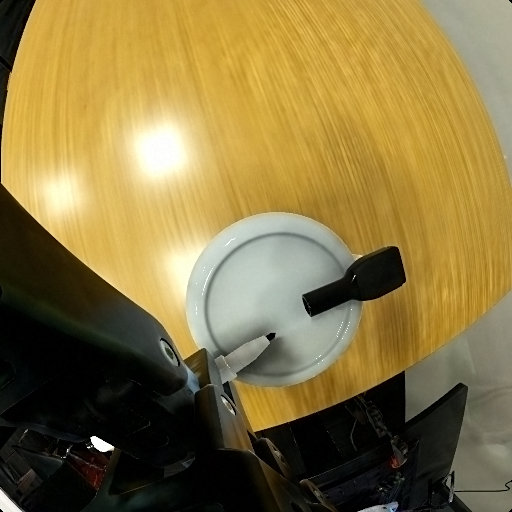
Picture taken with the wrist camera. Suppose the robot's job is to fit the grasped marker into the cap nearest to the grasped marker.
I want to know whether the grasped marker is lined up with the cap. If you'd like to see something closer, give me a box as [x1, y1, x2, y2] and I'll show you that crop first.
[170, 250, 370, 450]
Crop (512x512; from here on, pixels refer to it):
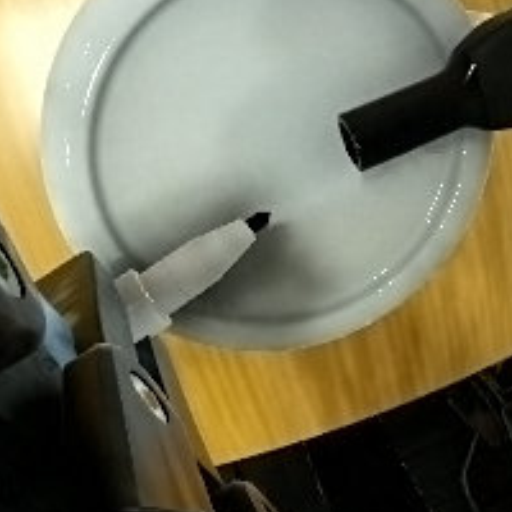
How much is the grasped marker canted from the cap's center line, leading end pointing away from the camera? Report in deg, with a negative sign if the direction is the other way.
5.6
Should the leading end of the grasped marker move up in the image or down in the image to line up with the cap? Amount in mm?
up, 5.2 mm
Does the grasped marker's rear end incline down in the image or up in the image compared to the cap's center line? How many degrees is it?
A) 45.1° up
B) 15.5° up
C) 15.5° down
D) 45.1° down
C
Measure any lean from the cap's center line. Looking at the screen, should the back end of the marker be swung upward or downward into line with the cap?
upward
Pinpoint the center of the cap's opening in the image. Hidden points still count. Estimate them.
(348, 143)
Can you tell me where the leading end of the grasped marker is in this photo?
(271, 212)
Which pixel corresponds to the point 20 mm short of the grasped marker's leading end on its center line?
(158, 292)
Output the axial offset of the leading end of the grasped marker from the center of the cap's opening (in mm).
15.2 mm
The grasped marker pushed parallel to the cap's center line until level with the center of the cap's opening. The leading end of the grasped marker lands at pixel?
(367, 173)
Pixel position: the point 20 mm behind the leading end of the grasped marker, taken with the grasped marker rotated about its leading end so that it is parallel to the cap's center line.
(142, 258)
